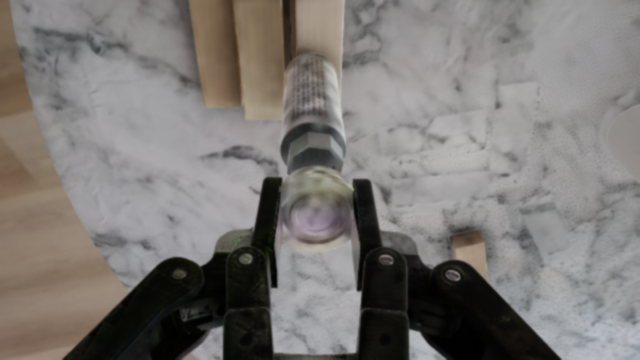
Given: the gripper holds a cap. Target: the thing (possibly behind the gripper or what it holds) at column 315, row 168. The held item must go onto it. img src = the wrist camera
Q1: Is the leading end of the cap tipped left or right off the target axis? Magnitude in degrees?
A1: right, 1°

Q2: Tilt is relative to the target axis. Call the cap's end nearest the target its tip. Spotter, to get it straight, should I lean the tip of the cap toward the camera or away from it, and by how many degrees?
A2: Toward the camera, 4°

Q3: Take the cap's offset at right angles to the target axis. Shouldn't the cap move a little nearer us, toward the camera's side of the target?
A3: Yes

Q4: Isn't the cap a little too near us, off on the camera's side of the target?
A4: No

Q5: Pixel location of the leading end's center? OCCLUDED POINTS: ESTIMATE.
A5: [315, 196]

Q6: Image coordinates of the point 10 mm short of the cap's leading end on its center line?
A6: [315, 211]

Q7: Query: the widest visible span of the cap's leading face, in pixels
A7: 73 px

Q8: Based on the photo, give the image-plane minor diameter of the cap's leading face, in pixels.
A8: 60 px

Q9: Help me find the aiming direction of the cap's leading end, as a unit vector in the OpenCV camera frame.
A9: [-0.01, -0.56, 0.83]

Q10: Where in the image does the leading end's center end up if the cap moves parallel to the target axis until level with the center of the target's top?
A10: [314, 173]

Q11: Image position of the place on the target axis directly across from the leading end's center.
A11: [316, 191]
